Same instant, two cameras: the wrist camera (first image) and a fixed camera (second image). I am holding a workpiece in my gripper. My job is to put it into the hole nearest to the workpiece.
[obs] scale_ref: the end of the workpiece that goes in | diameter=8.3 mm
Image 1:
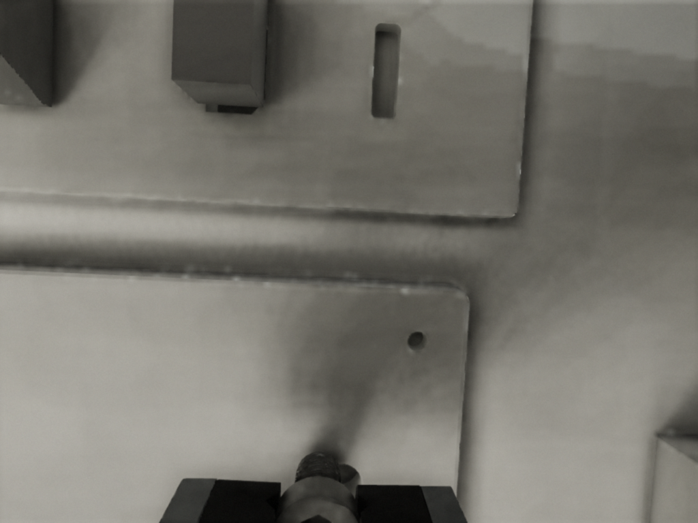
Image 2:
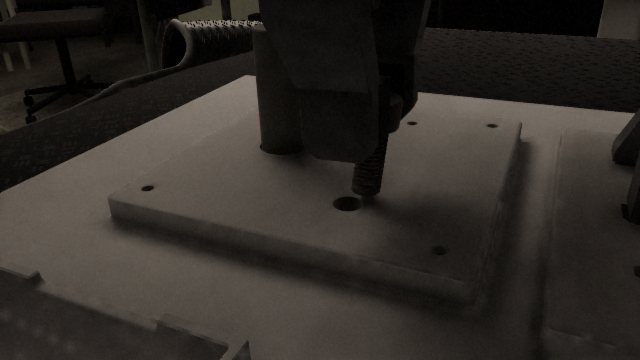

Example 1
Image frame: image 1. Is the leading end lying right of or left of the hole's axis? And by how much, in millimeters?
Left, 4.1 mm

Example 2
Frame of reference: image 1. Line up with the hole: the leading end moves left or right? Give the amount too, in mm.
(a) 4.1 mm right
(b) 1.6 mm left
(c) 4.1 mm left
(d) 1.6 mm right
a

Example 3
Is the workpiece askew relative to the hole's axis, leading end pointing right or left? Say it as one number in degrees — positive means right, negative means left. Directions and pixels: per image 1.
0

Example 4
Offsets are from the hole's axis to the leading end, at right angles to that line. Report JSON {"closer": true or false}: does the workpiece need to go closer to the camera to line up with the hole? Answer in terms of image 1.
{"closer": false}

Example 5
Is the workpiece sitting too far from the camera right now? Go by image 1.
No

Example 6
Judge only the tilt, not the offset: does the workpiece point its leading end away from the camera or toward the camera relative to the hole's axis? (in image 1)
Away

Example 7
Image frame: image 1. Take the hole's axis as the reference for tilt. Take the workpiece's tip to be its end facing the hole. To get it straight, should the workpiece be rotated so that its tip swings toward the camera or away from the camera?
Toward the camera

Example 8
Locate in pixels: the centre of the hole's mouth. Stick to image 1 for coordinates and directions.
(340, 485)

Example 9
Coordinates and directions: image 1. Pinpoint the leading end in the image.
(318, 472)

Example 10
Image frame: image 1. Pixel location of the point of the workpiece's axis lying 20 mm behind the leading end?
(317, 517)

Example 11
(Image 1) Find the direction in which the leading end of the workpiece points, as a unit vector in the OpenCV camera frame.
[-0.04, 0.04, 1.00]

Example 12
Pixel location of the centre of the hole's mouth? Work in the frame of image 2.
(347, 203)

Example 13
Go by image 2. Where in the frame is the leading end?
(365, 189)

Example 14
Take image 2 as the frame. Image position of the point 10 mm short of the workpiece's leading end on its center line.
(370, 158)

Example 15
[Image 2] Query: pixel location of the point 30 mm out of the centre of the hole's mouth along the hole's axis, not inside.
(347, 102)

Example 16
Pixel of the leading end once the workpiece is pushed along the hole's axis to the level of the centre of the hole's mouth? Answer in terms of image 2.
(365, 198)

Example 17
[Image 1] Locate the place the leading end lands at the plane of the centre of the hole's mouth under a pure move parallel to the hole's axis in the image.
(318, 465)

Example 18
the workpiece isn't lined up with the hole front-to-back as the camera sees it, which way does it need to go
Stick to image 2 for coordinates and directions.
forward, toward the camera
